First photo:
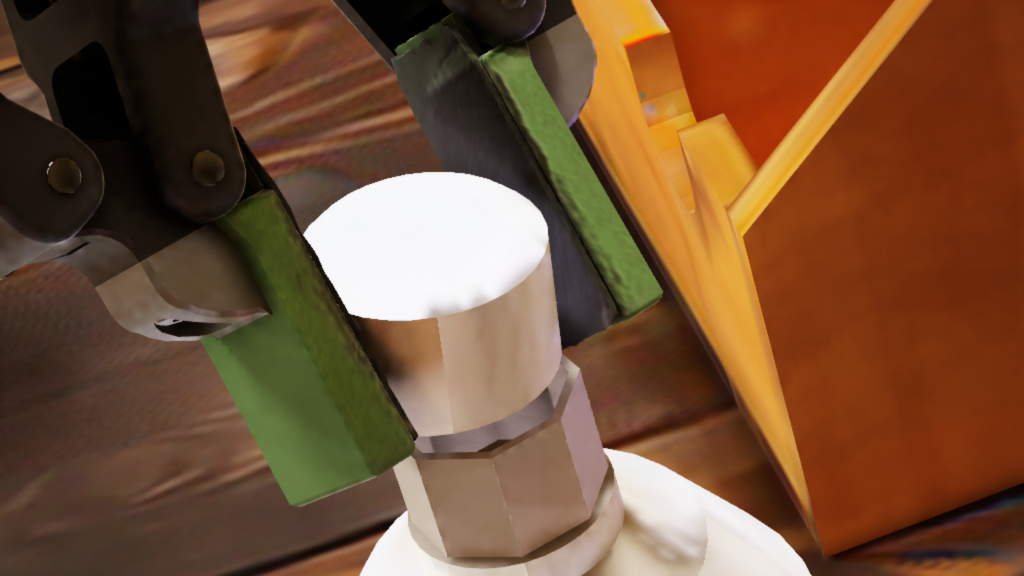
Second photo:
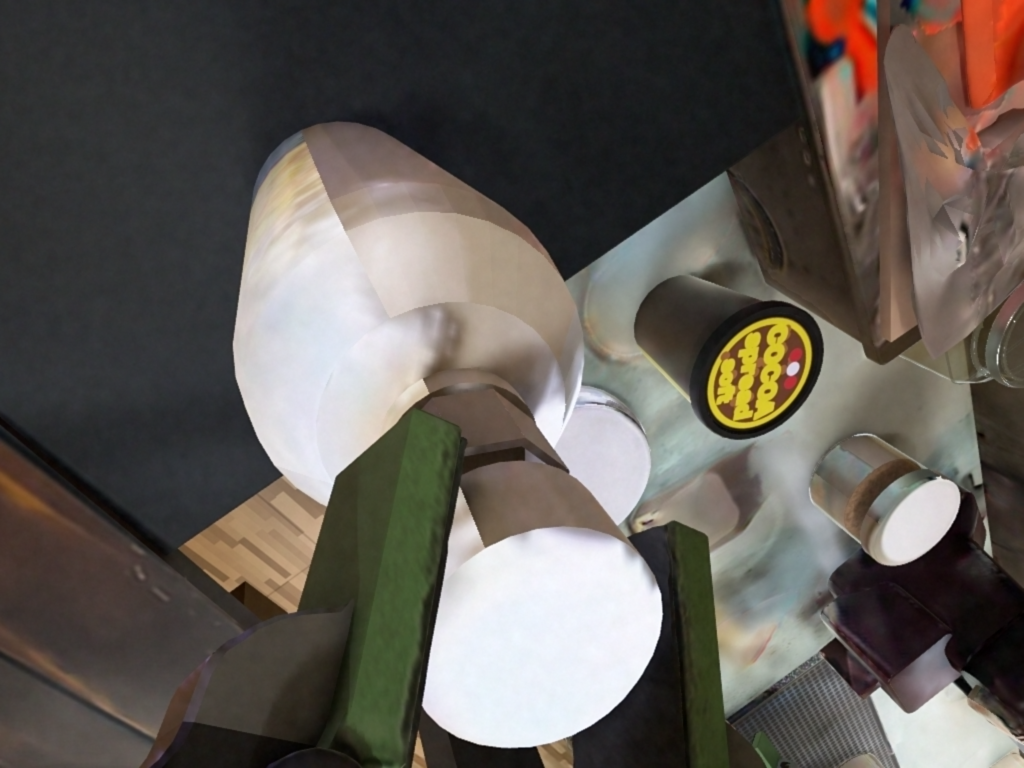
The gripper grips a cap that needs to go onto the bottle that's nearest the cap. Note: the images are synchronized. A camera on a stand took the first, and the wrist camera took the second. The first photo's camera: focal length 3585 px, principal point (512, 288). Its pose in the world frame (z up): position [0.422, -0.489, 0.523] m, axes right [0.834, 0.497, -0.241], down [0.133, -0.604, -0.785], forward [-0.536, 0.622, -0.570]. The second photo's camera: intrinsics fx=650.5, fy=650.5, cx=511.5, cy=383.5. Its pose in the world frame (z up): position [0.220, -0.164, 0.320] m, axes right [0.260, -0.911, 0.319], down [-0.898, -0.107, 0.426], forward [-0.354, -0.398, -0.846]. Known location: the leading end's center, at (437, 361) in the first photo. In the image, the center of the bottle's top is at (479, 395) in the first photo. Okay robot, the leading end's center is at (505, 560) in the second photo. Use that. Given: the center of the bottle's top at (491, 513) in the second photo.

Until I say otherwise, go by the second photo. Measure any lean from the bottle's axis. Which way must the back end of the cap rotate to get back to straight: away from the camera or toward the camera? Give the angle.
Away from the camera, 8.1°

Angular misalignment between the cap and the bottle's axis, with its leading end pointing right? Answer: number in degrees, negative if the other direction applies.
0.8

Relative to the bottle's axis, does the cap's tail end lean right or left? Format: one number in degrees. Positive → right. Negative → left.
-0.8

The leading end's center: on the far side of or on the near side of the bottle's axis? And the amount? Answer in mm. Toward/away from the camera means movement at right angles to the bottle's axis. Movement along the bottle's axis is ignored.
4.0 mm to the far side

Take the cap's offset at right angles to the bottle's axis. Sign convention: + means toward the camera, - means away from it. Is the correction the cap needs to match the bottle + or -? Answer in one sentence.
The correction is +.
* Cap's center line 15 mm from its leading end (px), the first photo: (424, 267)
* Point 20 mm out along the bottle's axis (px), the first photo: (441, 276)
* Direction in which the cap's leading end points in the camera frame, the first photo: [0.10, 0.82, 0.56]
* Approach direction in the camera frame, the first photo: [0.24, 0.79, 0.57]
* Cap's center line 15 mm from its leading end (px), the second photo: (534, 625)
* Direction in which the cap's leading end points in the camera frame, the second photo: [-0.26, -0.32, 0.91]
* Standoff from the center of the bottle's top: 6.2 mm
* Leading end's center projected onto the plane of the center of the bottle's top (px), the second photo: (493, 534)
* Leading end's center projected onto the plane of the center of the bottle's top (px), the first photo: (449, 397)

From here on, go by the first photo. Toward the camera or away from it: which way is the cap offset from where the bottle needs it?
Away
